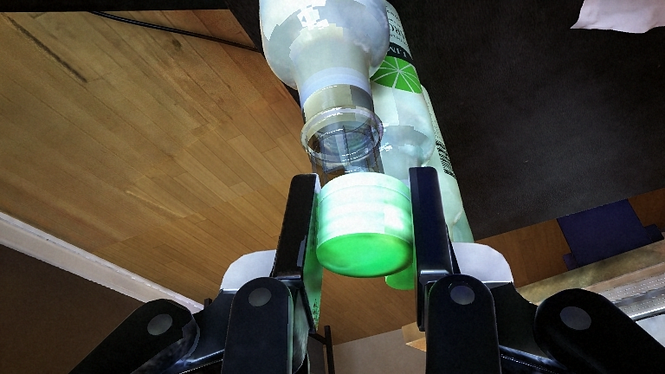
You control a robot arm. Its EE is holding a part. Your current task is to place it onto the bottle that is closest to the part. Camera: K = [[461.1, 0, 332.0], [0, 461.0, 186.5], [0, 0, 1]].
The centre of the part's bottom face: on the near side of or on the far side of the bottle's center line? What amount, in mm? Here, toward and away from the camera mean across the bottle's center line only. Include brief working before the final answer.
Leading end at [365, 199], bottle at [350, 184]
Gap along the axis ≈ 7.4 mm
Pushed straight on, it lands at [361, 177]
Its miss has a component of 4.5 px to the near side
Scale that way ≈ 2.03 px/mm
Offset = 4.5 / 2.03 = 2.2 mm
So: Near side, 2.2 mm
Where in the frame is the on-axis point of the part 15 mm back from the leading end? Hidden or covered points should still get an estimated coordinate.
[365, 248]
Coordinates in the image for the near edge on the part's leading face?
[360, 171]
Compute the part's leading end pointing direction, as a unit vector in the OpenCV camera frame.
[0.03, -0.82, 0.57]
